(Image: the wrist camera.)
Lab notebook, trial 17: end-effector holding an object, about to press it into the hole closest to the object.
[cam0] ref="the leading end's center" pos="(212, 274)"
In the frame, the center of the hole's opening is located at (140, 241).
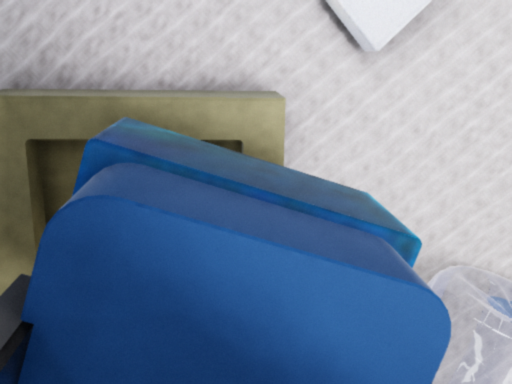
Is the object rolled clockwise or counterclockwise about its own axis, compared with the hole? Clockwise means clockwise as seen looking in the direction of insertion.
Clockwise
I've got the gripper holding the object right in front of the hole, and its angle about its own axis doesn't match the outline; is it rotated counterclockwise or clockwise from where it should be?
It's rotated 18° clockwise from where it should be.
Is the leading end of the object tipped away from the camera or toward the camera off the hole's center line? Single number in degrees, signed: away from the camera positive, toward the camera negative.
1
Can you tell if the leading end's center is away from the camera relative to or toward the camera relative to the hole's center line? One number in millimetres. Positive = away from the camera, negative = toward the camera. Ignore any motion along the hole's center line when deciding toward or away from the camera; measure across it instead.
-8.9
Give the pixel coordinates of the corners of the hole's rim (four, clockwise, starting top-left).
(24, 139), (243, 139), (241, 331), (43, 335)
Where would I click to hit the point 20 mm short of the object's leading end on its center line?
(211, 310)
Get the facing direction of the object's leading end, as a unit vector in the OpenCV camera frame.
[-0.07, -0.24, 0.97]
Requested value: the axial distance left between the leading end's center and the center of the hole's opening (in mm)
35.1
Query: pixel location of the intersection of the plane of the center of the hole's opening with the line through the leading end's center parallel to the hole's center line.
(213, 230)
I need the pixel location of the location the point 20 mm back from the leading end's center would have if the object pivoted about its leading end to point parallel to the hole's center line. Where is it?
(211, 311)
